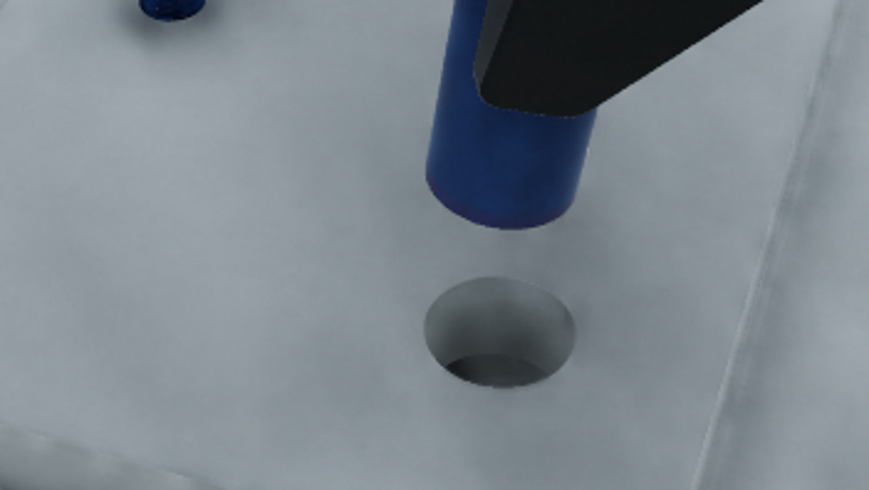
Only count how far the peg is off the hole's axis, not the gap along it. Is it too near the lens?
No
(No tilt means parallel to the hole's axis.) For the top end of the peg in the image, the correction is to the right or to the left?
left
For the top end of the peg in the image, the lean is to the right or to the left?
right
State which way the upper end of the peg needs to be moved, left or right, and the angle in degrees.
Left, 6 degrees
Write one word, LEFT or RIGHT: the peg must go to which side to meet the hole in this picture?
RIGHT
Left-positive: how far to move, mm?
-1.1 mm
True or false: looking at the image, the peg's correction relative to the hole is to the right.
True
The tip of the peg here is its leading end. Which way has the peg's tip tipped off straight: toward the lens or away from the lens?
Toward the lens, by 2°.
